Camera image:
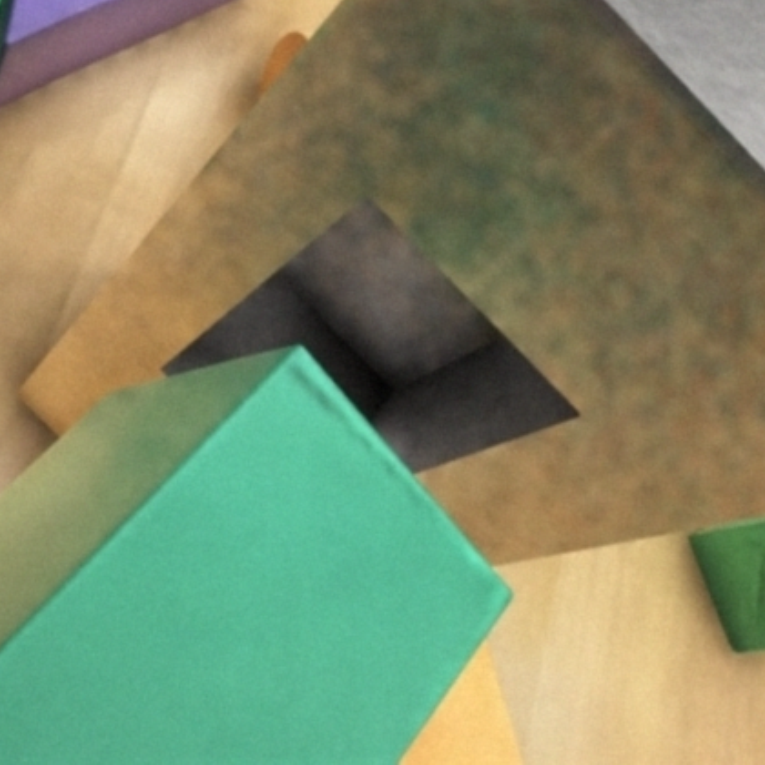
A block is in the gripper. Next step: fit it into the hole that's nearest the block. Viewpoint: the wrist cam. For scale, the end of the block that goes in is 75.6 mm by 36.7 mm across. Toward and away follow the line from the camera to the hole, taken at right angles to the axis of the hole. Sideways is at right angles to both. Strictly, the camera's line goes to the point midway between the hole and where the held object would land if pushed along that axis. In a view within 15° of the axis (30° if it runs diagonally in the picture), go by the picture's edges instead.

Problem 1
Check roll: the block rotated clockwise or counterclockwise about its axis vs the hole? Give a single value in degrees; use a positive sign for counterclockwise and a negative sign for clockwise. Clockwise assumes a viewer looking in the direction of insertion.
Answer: -7
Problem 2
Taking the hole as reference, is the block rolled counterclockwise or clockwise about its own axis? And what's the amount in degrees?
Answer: Clockwise, 7 degrees
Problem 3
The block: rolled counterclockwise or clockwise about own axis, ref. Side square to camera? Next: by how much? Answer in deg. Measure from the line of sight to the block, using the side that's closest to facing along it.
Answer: Clockwise, 17 degrees
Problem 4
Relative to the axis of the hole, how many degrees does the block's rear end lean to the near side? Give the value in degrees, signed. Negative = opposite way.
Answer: -8
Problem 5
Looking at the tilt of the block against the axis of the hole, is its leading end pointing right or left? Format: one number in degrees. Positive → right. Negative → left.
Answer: 4
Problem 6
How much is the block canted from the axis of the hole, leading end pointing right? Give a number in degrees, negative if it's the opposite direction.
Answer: 4
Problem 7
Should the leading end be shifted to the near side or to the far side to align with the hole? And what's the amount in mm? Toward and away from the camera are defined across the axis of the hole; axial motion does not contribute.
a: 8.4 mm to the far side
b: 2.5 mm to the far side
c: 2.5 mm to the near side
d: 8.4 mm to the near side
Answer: a
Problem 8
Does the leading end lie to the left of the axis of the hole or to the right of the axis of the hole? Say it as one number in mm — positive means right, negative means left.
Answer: 0.4
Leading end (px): (269, 467)
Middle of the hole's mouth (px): (329, 387)
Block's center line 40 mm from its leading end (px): (49, 706)
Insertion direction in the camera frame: [0.55, -0.59, 0.59]
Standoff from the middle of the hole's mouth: 21.1 mm
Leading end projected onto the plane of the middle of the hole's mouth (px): (348, 366)
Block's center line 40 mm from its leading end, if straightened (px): (69, 720)
